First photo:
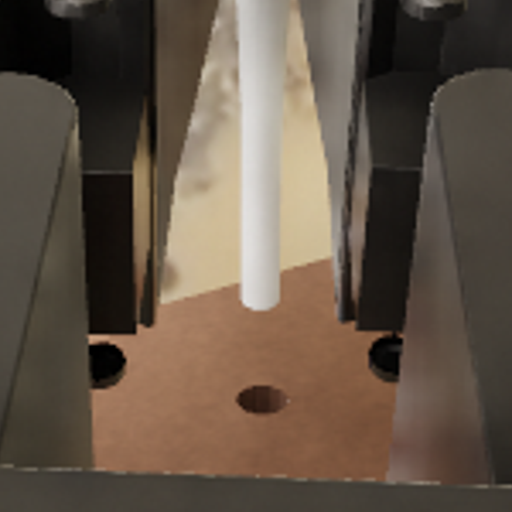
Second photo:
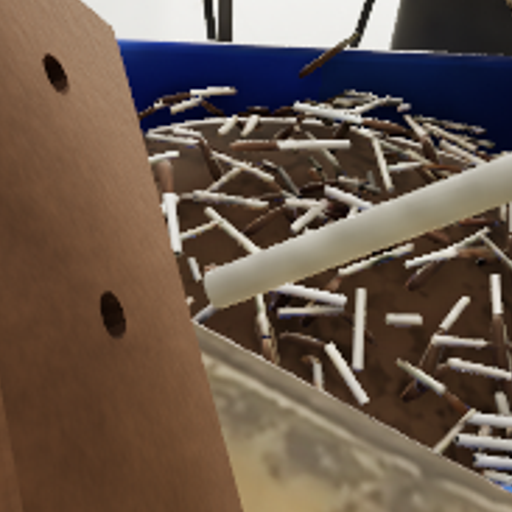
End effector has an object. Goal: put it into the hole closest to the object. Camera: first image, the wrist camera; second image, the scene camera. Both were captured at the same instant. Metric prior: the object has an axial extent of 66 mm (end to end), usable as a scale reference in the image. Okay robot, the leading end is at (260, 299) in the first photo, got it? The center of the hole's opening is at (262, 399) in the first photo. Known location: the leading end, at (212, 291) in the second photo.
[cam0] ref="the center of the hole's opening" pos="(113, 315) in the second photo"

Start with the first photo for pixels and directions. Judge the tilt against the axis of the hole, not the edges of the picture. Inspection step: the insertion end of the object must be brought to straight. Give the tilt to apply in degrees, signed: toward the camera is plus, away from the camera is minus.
2°
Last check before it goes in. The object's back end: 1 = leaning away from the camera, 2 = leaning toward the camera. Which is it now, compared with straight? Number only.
2
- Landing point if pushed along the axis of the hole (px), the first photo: (259, 388)
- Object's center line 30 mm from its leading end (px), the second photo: (457, 197)
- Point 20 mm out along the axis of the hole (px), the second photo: (263, 261)
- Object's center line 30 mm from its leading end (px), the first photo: (262, 67)
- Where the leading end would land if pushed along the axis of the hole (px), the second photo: (123, 322)
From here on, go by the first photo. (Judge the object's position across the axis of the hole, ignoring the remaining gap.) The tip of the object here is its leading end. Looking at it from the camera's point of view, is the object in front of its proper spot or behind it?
behind
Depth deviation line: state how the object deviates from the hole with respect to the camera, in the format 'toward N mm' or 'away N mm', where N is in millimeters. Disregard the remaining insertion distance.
away 2 mm
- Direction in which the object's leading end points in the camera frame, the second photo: [-0.88, 0.37, 0.28]
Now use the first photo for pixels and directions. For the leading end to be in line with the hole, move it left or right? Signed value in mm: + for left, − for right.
0
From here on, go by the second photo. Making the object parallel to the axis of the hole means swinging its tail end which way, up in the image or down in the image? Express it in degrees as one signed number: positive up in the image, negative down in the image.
-1
